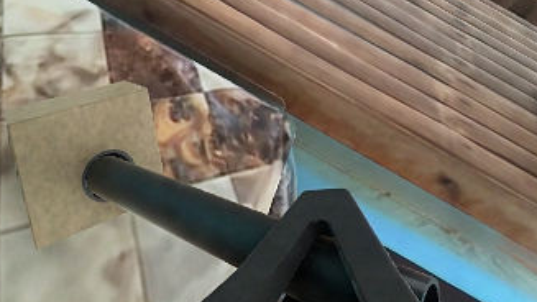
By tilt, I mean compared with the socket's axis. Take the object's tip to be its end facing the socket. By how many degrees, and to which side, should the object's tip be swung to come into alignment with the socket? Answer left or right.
16 degrees, right
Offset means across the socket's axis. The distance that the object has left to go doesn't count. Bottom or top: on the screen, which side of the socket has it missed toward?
top
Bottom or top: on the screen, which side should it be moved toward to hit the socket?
bottom
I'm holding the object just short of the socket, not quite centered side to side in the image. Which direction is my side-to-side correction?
Rightward.
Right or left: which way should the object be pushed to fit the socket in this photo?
It should be pushed to the right.
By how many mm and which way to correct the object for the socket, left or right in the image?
3.5 mm right
